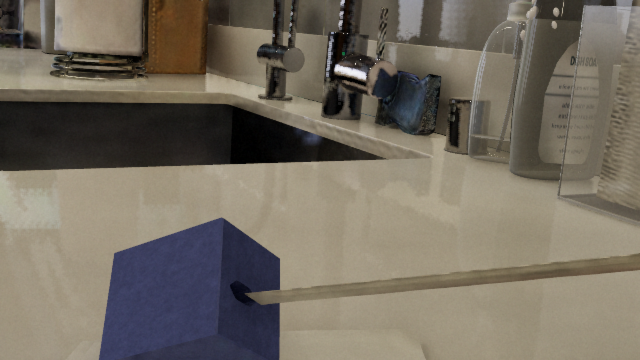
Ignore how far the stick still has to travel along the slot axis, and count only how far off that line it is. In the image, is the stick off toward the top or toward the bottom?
Bottom
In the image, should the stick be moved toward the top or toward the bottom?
Top
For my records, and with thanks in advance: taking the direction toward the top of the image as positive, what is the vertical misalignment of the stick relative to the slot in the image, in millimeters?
-2.2 mm
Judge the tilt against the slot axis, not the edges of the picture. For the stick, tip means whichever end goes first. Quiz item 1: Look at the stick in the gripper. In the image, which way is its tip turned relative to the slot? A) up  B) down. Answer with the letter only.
A
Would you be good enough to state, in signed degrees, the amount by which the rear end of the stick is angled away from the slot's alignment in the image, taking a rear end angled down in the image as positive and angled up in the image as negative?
+8°
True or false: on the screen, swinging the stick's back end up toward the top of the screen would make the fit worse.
False
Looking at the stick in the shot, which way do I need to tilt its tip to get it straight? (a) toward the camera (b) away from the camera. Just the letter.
a
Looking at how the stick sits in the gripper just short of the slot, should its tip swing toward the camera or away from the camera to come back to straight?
Its tip should swing 2° toward the camera.
